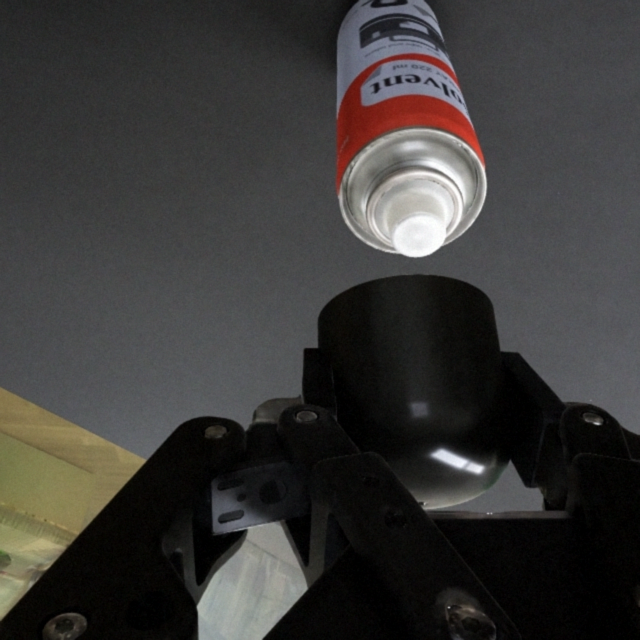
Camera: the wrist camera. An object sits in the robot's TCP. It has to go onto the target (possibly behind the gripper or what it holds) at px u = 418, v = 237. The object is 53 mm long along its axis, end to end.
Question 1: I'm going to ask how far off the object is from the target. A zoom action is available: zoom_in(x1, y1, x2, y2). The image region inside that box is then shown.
zoom_in(170, 170, 540, 540)
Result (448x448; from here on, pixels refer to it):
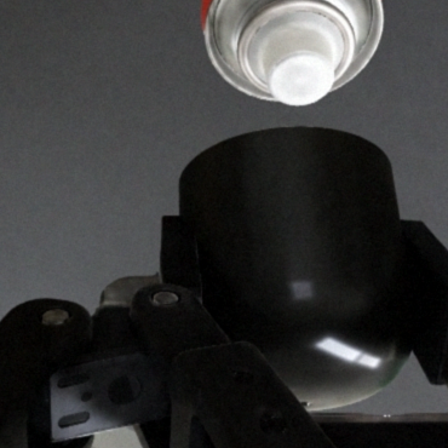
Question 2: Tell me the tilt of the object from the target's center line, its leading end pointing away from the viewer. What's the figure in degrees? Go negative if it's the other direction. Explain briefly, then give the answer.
Leading end at (283, 184)
50 mm back along its center line: (302, 389)
If it were straight, that would be at (303, 364)
The difference has a component of 32.7 px away from the viewer
At about 2.47 px/mm, that's 32.7 / 2.47 = 13.2 mm
Its rear end leans asin(13.2 / 50) = 15° that way, so its leading end points toward the viewer
Final answer: -15
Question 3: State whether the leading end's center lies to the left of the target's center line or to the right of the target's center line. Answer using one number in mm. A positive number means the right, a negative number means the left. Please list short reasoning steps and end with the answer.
Leading end at (283, 184), target at (300, 81)
Gap along the axis ≈ 26.2 mm
Pushed straight on, it lands at (275, 115)
Its miss has a component of 29.0 px to the left
Scale that way ≈ 3.78 px/mm
Offset = 29.0 / 3.78 = 7.7 mm
Final answer: -7.7
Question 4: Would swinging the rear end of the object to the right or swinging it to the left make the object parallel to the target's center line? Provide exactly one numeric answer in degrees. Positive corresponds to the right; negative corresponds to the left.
1
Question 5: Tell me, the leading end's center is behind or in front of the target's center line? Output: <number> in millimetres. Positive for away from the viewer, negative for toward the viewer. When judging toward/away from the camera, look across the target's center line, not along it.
10.5
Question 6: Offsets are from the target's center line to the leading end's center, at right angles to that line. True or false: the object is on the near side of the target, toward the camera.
False
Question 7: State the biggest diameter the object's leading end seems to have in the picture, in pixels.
214
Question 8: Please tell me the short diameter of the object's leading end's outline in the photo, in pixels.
102
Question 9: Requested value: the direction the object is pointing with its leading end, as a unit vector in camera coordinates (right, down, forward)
[-0.01, -0.87, 0.49]
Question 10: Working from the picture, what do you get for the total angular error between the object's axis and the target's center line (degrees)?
15
